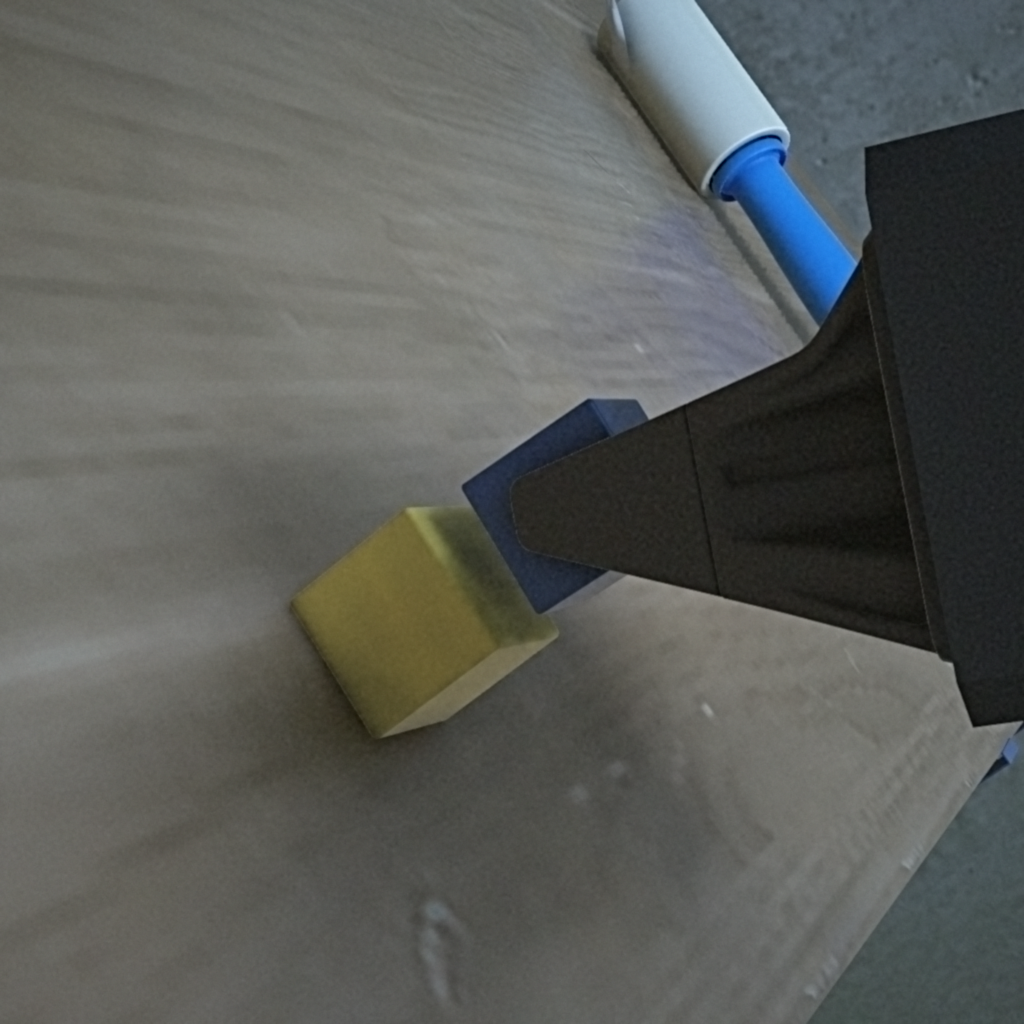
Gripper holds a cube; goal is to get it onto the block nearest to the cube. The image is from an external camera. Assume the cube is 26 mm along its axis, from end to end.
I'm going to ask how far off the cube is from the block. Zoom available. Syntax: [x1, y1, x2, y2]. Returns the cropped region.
[350, 410, 650, 710]
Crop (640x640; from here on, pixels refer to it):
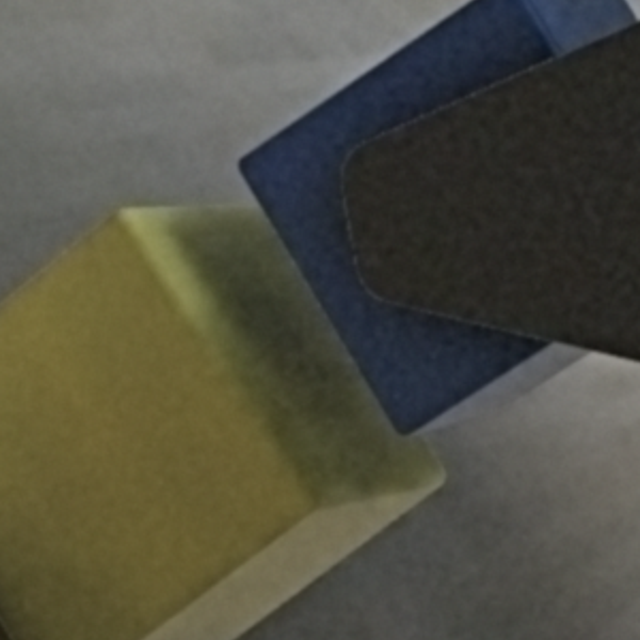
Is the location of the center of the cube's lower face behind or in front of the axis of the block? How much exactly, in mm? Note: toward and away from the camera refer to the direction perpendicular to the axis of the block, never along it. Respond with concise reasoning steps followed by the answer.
Leading end at [372, 289], block at [293, 344]
Gap along the axis ≈ 7.6 mm
Pushed straight on, it lands at [298, 346]
Its miss has a component of 3.3 px away from the viewer
Scale that way ≈ 4.58 px/mm
Offset = 3.3 / 4.58 = 0.7 mm
Final answer: 0.7 mm behind
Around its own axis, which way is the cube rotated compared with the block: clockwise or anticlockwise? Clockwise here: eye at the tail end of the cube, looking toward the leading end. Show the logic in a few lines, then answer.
Across its leading end, its midline runs from [291, 155] to [453, 424]
Matched to the block, that would run from [295, 155] to [450, 425]
So it's rolled about 3° anticlockwise
Final answer: anticlockwise
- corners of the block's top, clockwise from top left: [119, 201], [269, 197], [455, 478], [318, 506]
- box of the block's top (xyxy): [119, 197, 455, 506]
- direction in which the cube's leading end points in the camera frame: [-0.79, 0.53, 0.32]
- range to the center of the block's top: 31.0 cm
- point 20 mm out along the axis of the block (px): [489, 191]
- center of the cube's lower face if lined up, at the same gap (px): [366, 287]
